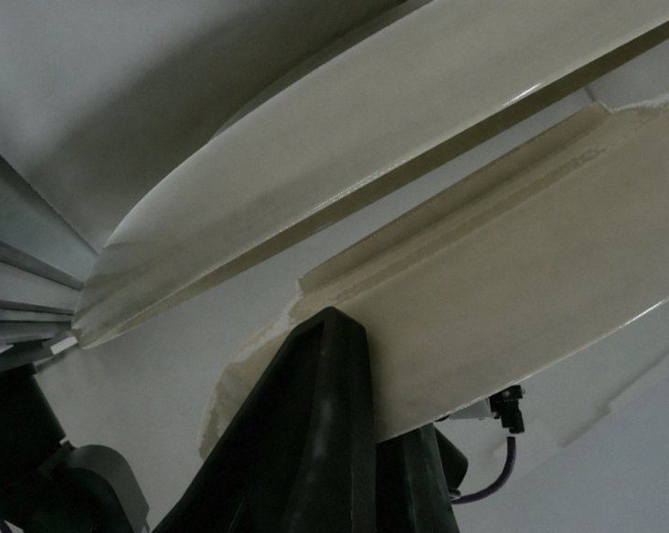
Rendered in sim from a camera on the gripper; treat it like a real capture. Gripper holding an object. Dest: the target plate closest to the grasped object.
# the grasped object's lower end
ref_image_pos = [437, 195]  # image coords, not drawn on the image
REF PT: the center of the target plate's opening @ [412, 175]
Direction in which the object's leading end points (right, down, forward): [-0.51, -0.86, -0.01]
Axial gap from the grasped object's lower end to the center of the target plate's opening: 9 mm
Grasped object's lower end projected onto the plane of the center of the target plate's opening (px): [424, 170]
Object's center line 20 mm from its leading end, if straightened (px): [468, 252]

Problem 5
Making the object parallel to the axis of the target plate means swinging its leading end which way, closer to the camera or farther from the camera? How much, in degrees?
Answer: 0°

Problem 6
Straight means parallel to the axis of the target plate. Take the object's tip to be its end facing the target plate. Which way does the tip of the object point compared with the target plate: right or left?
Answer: Left

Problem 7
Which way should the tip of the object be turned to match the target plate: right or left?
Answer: Right
